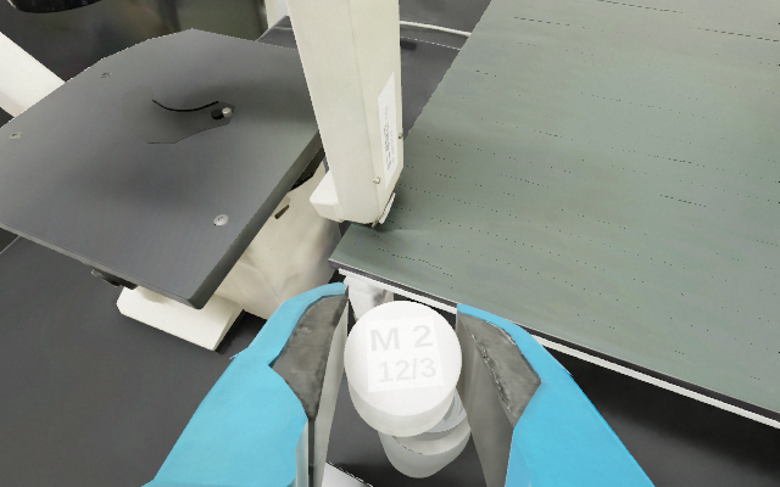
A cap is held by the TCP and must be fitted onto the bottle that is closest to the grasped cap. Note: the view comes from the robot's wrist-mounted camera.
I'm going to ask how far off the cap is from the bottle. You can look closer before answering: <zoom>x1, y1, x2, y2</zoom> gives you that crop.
<zoom>220, 237, 470, 487</zoom>
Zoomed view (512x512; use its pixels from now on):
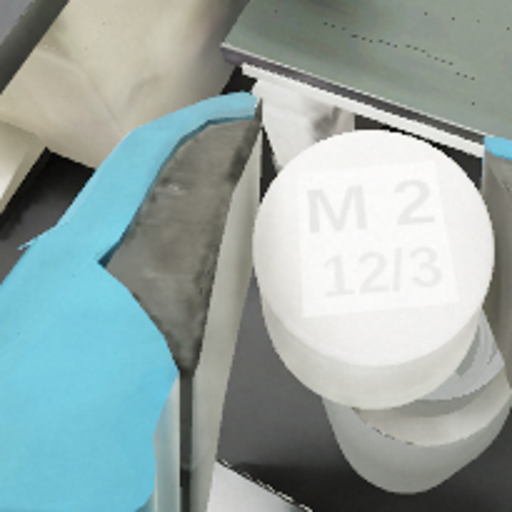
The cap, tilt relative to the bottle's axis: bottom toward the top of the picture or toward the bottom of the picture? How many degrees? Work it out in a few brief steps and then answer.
Bottom at (371, 288)
20 mm back along its center line: (372, 250)
If it were straight, that would be at (370, 257)
The difference has a component of 7.0 px toward the top of the picture
At about 5.91 px/mm, that's 7.0 / 5.91 = 1.2 mm
Its upper end leans asin(1.2 / 20) = 3° that way, so its bottom points toward the bottom of the picture
Answer: 3° down
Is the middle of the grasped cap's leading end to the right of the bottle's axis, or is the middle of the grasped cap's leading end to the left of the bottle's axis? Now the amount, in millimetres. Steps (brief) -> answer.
Bottom at (371, 288), bottle at (430, 300)
Gap along the axis ≈ 4.3 mm
Pushed straight on, it lands at (371, 294)
Its miss has a component of 58.9 px left
Scale that way ≈ 5.11 px/mm
Offset = 58.9 / 5.11 = 11.5 mm
Answer: 11.5 mm left
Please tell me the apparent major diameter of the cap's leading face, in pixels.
221
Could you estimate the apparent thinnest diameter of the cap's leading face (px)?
215
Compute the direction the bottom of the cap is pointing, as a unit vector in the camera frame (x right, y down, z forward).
[0.01, 0.62, 0.78]
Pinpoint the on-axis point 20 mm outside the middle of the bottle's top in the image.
(437, 270)
